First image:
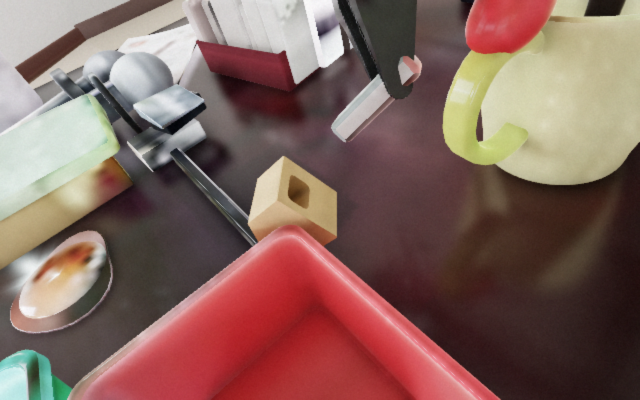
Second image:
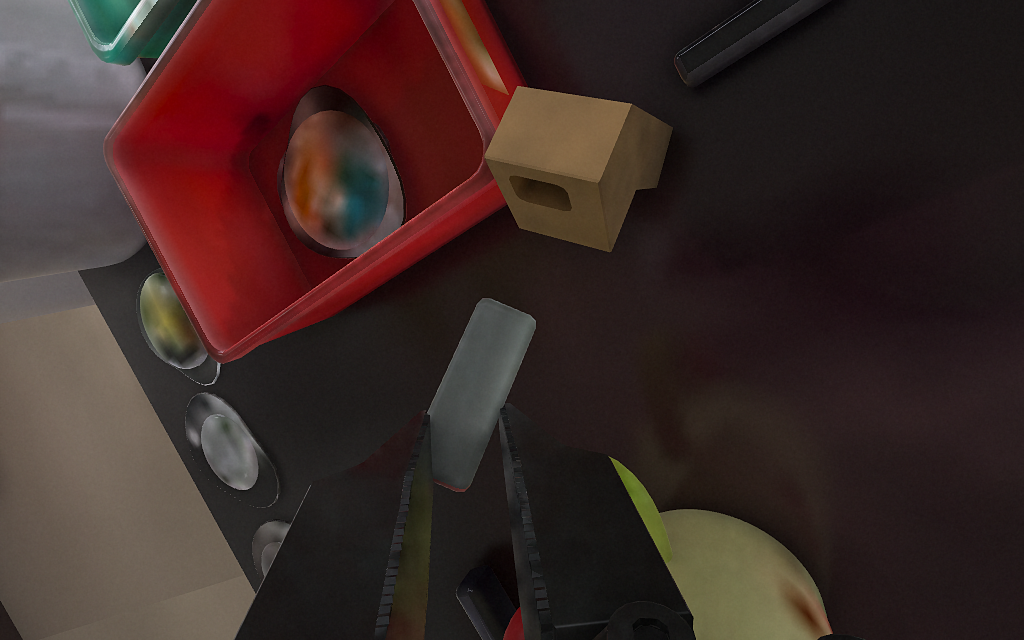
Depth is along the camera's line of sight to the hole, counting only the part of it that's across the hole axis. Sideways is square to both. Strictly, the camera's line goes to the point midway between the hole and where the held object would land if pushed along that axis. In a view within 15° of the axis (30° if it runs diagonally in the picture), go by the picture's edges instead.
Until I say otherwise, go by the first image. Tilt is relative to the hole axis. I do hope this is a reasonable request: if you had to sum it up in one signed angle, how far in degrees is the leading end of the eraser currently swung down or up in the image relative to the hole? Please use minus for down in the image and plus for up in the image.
-4°
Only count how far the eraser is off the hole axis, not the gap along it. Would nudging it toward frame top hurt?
Yes
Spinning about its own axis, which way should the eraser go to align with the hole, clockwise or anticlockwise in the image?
It should go anticlockwise.
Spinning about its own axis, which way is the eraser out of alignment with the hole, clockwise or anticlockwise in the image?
It's out clockwise.
